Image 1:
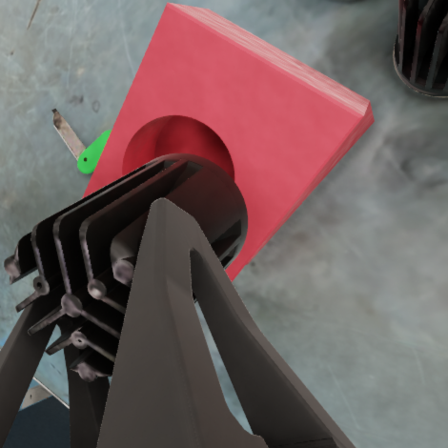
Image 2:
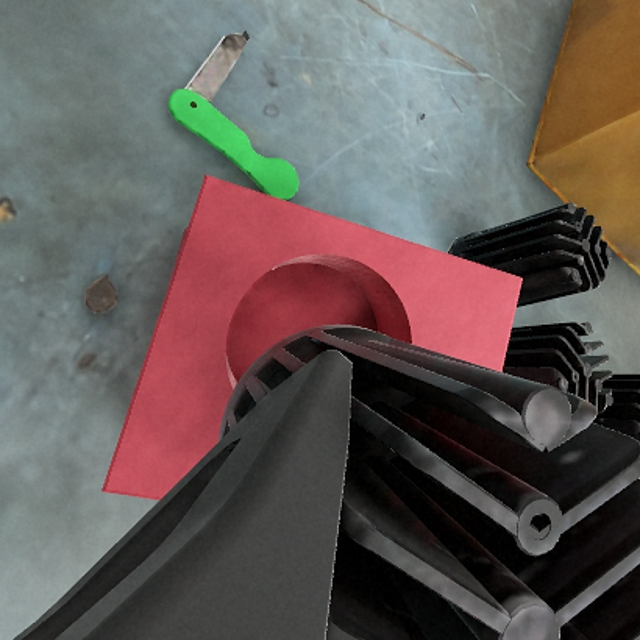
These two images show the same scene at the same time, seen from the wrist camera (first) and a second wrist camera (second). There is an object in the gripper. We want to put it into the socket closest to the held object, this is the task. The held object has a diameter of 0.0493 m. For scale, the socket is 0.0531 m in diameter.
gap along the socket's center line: 30.7 mm
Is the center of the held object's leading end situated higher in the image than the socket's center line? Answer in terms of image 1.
no
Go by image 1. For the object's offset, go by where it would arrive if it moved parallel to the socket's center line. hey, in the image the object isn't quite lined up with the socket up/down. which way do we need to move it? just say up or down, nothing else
up
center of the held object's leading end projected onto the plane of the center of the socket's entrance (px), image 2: [312, 408]
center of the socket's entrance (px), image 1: [174, 177]
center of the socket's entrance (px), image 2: [324, 347]
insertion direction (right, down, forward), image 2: [-0.31, 0.06, 0.95]
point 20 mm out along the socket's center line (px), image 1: [156, 189]
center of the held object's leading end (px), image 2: [334, 435]
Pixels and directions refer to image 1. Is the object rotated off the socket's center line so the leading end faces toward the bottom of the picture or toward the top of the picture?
down
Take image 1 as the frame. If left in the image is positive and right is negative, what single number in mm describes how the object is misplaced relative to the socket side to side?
-16.0 mm
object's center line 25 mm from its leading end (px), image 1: [155, 239]
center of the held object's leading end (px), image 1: [182, 218]
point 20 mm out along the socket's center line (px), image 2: [338, 354]
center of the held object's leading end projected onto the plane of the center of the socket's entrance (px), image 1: [208, 196]
